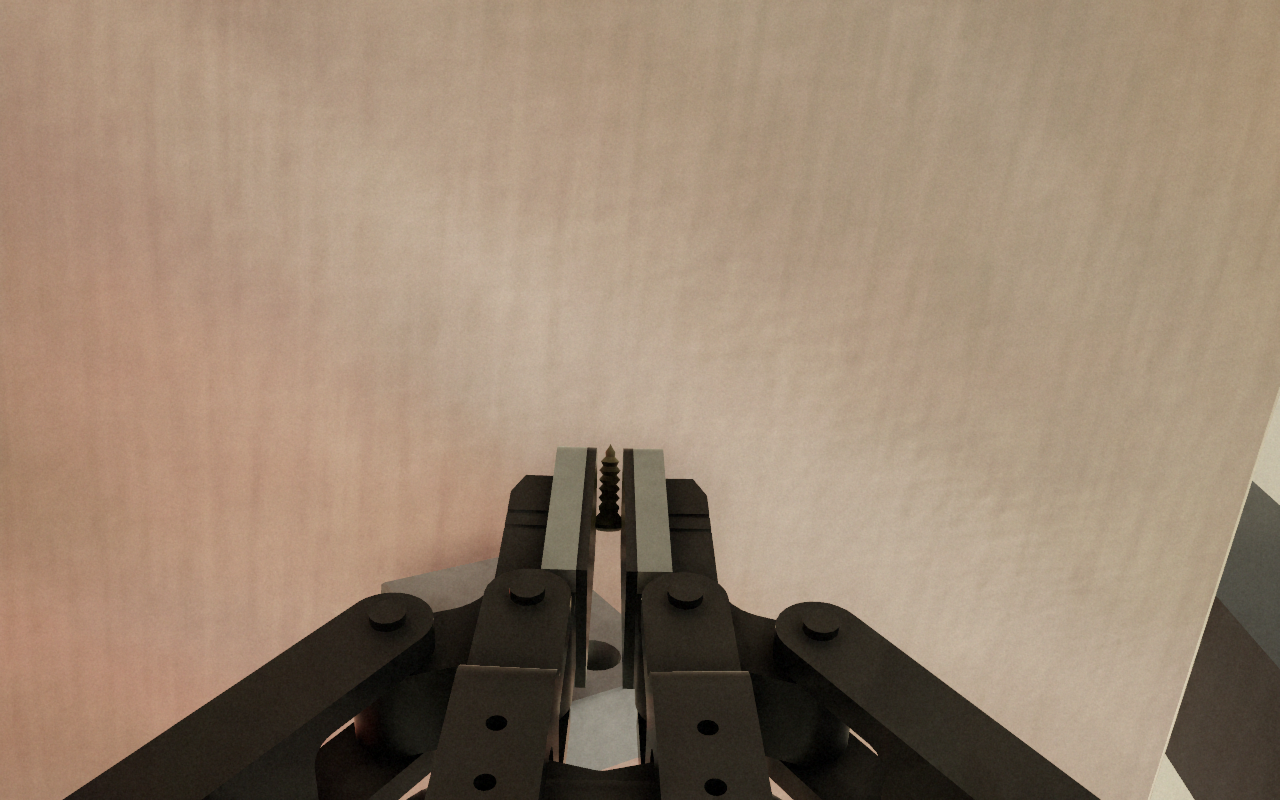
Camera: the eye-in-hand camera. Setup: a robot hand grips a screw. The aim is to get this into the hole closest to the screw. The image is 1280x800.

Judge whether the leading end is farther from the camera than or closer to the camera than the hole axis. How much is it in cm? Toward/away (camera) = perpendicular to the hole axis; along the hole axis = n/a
Farther, 0.2 cm
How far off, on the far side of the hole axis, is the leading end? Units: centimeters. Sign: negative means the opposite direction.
0.2
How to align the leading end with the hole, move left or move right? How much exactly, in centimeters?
0.0 cm
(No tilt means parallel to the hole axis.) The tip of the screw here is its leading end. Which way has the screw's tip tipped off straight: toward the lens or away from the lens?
Toward the lens, by 15°.
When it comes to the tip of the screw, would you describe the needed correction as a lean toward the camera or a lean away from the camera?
Away
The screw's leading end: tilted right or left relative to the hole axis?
Right
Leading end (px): (608, 529)
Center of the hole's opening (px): (593, 655)
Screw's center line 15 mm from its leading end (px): (610, 443)
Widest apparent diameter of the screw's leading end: 36 px
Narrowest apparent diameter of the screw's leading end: 7 px
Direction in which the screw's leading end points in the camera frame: [-0.03, 0.99, 0.10]
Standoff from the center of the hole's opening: 2.4 cm
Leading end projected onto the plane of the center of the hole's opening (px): (595, 649)
